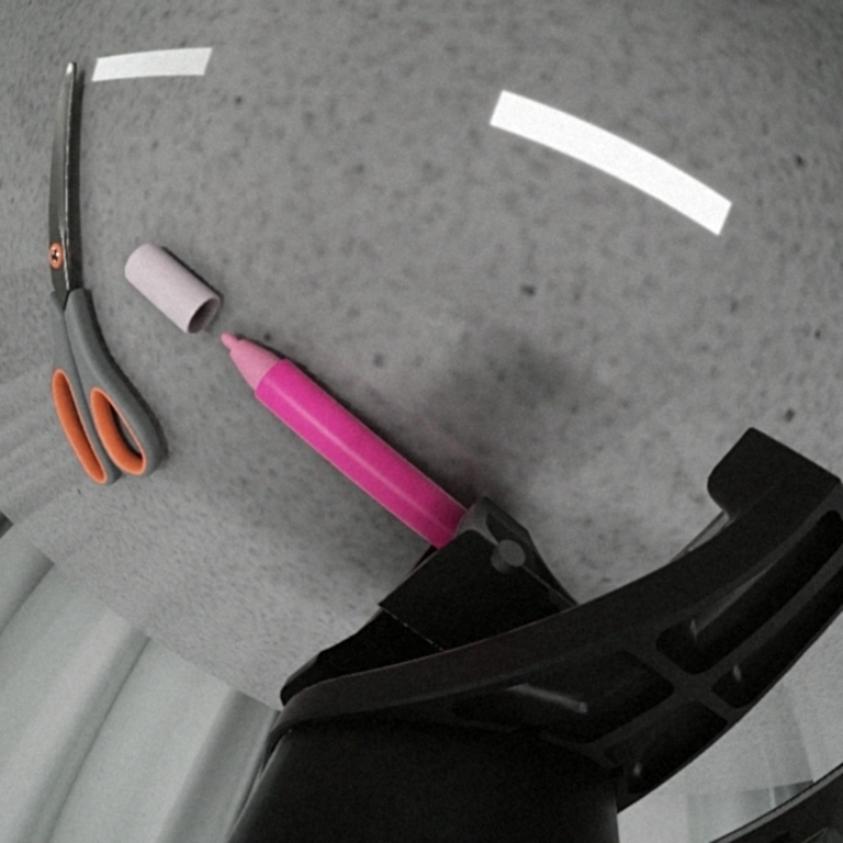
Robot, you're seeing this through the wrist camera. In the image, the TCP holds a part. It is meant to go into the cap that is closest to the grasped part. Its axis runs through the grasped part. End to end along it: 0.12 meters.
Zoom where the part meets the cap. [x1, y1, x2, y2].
[160, 280, 280, 400]
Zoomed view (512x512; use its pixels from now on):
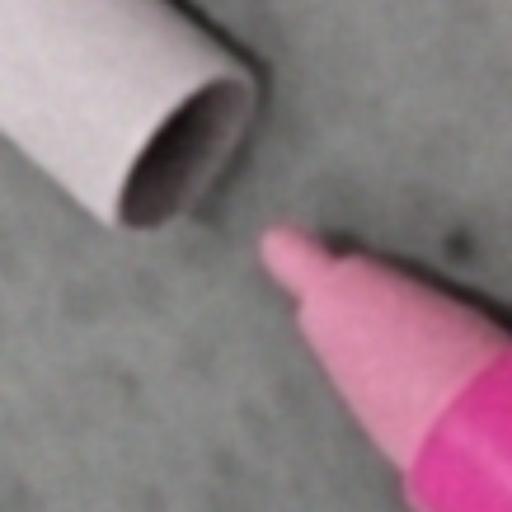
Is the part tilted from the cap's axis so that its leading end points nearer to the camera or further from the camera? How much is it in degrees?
further, 4°
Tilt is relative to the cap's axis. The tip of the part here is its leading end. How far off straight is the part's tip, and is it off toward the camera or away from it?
4°, away from the camera
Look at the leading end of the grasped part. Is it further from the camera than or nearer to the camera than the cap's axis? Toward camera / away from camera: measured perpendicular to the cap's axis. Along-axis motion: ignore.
further
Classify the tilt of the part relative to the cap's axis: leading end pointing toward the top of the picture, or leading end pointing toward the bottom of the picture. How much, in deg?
up, 2°
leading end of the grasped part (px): (273, 237)
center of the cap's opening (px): (185, 154)
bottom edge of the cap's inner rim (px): (127, 226)
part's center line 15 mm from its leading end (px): (404, 356)
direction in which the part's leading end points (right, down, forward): [-0.77, -0.64, -0.05]
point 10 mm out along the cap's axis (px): (272, 228)
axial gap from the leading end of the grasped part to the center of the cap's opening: 10 mm
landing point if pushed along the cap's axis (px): (187, 164)
